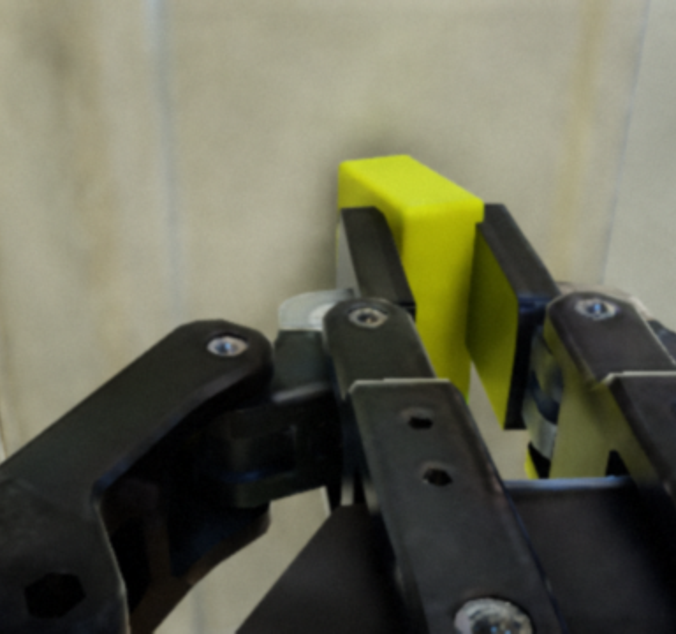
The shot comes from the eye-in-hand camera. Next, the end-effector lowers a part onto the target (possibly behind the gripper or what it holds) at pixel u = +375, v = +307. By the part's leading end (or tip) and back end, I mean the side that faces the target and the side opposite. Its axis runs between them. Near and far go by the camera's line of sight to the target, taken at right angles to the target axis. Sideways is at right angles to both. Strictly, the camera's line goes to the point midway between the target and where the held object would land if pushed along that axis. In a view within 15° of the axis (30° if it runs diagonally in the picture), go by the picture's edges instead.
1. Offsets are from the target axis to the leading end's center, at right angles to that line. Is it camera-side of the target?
Yes.
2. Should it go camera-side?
No.
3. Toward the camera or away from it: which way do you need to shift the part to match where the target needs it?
Away
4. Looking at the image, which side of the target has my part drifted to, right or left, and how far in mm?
Left, 1 mm
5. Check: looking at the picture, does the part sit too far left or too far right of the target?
Too far left
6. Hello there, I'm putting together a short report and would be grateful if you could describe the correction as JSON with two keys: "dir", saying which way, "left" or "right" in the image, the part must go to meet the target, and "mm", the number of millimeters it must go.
{"dir": "right", "mm": 1}
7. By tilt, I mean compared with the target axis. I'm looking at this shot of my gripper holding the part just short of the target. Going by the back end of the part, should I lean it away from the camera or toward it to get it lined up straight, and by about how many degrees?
Away from the camera, 4°
